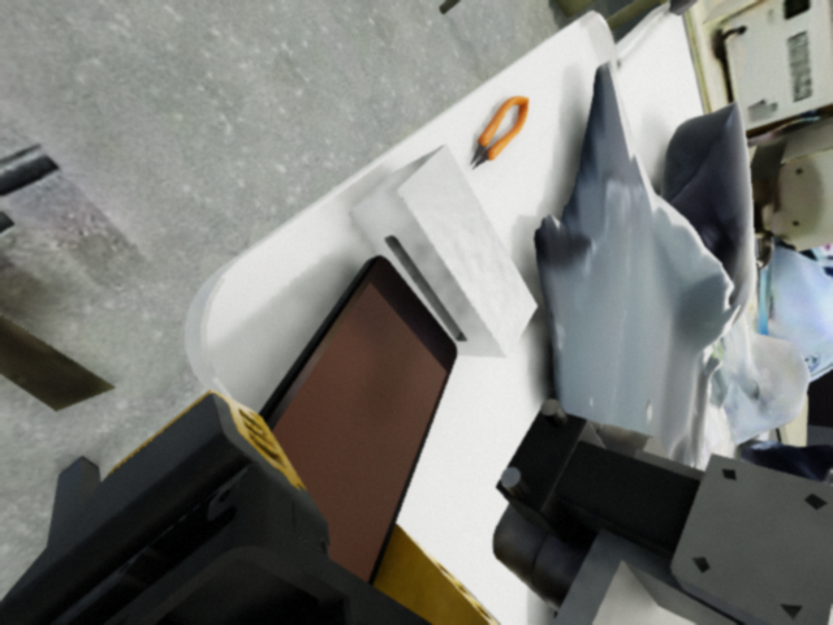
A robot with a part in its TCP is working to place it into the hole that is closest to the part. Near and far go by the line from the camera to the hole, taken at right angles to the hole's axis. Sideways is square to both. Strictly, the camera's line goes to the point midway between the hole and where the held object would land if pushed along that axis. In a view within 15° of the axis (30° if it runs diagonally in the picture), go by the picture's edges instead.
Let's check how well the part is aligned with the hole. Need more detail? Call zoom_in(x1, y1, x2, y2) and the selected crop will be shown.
zoom_in(110, 175, 560, 625)
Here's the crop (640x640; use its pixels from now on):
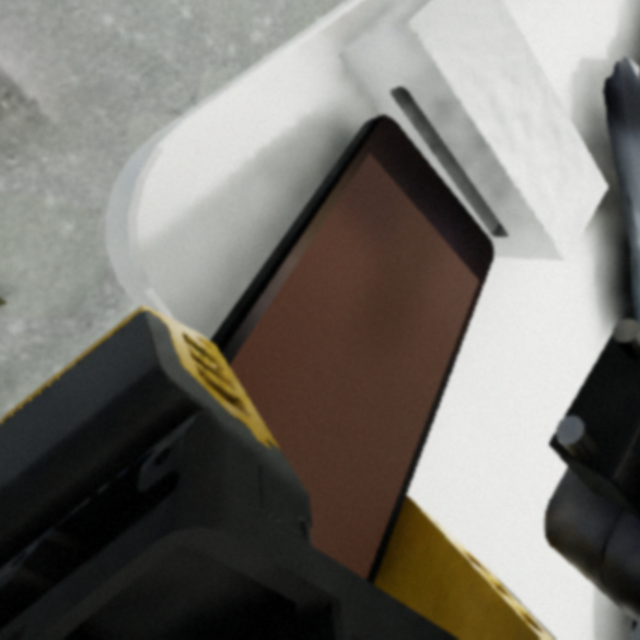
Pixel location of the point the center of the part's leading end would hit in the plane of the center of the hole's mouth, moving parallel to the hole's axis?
[452, 167]
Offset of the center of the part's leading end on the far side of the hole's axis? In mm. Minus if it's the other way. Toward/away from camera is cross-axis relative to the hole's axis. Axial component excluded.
0
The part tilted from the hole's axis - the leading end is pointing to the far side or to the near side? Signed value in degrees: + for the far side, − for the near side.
10
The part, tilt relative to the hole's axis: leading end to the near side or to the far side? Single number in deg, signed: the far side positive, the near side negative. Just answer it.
10
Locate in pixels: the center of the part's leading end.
[439, 184]
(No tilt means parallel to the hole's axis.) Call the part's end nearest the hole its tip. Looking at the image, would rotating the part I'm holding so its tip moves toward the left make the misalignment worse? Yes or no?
Yes
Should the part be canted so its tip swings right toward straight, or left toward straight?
Right
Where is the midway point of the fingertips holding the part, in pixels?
[302, 439]
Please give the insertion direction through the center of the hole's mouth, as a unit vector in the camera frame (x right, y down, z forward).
[0.53, -0.68, 0.50]
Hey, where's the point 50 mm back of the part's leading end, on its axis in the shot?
[390, 282]
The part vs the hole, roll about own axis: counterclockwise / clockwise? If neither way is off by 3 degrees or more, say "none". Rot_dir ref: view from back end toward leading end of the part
none
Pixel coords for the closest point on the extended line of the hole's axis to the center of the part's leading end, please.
[439, 184]
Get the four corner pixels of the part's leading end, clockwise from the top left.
[376, 119], [392, 112], [496, 242], [479, 245]
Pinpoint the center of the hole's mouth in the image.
[452, 168]
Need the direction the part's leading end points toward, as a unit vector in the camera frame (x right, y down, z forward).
[0.35, -0.69, 0.64]
